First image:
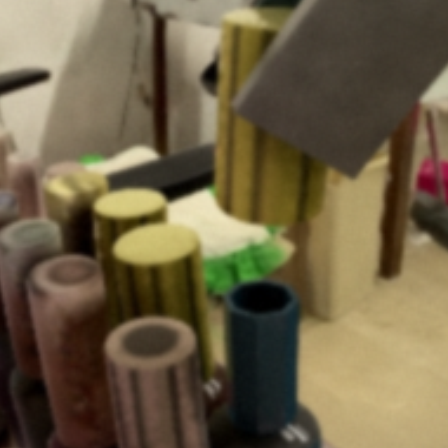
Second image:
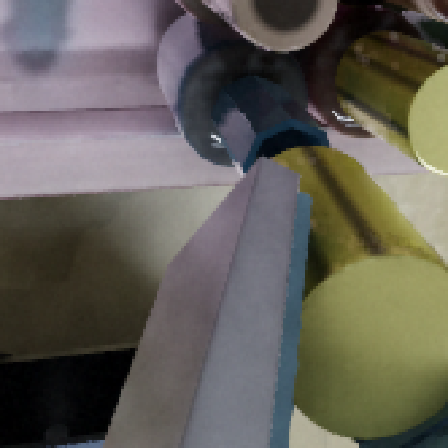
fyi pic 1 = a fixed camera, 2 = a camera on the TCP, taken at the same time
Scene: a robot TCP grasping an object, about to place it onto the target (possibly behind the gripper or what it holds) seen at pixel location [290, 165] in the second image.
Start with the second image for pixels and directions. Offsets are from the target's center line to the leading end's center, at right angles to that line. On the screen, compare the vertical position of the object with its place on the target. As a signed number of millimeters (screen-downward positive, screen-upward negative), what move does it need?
+1.1 mm
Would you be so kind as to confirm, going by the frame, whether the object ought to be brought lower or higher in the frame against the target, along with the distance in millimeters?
Lower, 1.1 mm
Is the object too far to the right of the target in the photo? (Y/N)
N
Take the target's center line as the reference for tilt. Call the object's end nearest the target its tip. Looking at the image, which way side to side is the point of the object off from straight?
Right
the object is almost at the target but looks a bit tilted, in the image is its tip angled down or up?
its tip is angled down.
